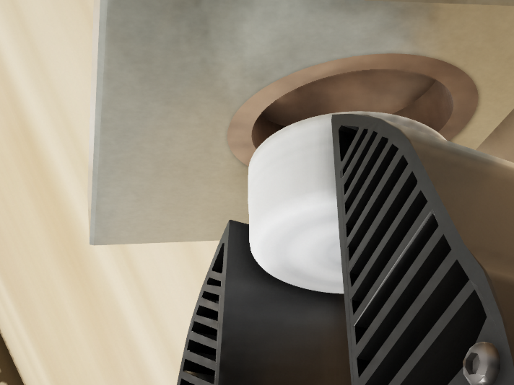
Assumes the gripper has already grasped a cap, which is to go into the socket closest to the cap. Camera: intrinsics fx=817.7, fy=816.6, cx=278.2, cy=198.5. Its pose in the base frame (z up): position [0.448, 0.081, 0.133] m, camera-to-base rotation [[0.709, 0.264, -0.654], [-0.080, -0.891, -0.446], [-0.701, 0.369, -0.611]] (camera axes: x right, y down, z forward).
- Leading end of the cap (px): (351, 173)
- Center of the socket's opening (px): (352, 125)
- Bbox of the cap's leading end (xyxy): [248, 110, 457, 224]
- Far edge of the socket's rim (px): (359, 166)
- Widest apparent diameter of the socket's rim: 205 px
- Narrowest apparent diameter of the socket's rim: 95 px
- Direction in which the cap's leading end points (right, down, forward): [0.01, -0.86, 0.52]
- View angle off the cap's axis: 57°
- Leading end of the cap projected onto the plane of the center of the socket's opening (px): (342, 120)

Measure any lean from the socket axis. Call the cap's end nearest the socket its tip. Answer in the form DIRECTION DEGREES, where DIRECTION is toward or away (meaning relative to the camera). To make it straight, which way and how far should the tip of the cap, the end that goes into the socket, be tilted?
toward 9

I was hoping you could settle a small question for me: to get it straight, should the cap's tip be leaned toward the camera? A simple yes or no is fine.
Yes

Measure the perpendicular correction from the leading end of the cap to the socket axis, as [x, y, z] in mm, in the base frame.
[0.1, -1.6, -2.2]

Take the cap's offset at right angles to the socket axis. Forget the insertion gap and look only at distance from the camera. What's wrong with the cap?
Too close to the camera.

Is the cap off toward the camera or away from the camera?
toward the camera

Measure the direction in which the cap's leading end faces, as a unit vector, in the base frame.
[-0.56, 0.53, -0.64]

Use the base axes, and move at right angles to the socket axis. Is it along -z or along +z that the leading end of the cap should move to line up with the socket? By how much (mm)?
-z, 2 mm

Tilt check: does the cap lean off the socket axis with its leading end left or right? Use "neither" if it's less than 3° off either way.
Right

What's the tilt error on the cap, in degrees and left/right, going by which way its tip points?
7° right

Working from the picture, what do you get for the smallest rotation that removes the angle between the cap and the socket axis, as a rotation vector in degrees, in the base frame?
[9, 6, -3]
